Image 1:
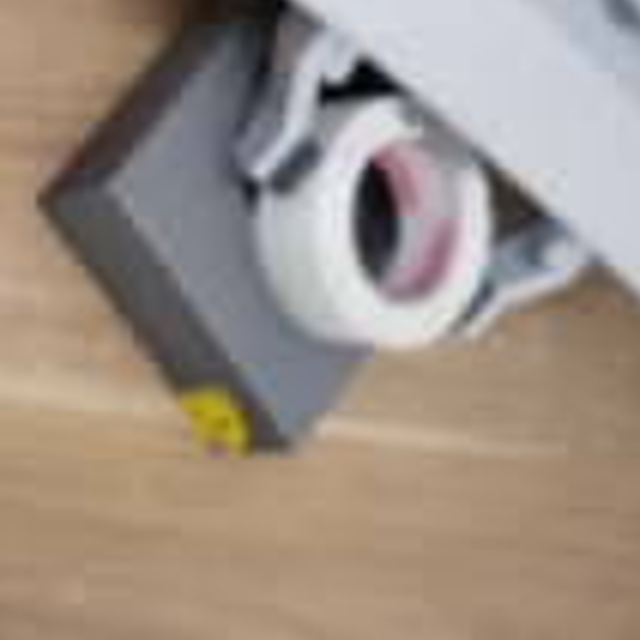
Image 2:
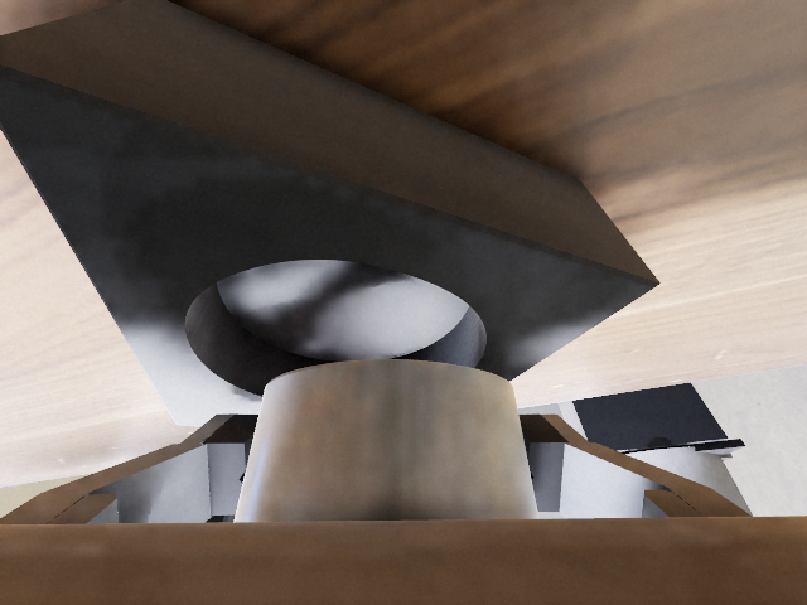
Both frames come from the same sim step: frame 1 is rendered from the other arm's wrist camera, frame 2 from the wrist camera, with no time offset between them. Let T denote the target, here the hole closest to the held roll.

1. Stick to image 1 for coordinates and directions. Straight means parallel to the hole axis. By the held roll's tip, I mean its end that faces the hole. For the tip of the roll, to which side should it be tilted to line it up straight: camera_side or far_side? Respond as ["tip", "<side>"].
["tip", "camera_side"]
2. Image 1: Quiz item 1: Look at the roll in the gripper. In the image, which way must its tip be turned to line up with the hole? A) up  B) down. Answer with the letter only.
B
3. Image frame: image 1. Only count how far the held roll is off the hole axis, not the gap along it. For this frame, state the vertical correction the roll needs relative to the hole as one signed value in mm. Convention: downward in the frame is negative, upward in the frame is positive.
+19.3 mm
